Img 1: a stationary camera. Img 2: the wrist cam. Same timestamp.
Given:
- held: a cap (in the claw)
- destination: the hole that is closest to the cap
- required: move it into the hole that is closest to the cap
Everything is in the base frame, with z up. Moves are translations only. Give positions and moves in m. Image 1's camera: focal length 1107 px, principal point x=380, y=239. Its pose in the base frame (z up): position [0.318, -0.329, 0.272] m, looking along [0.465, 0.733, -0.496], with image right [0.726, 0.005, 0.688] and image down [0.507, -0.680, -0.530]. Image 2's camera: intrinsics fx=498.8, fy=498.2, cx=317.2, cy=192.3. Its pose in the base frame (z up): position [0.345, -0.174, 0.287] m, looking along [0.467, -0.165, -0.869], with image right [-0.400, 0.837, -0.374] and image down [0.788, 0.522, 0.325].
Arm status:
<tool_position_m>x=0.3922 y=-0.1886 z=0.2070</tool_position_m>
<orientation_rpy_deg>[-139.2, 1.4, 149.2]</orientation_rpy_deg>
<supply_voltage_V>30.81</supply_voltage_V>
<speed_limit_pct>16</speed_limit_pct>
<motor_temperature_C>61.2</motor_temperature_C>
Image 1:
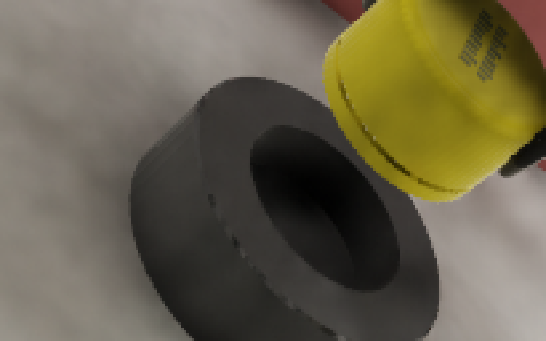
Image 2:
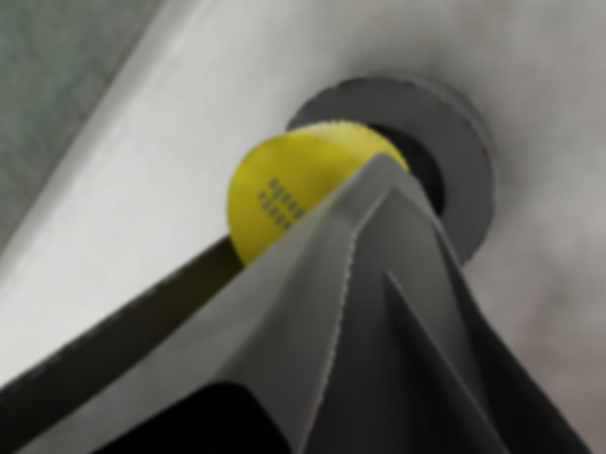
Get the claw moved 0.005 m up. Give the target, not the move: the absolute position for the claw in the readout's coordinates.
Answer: x=0.3922 y=-0.1886 z=0.2120

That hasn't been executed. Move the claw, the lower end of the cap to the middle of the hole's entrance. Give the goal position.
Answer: x=0.3983 y=-0.1850 z=0.1825
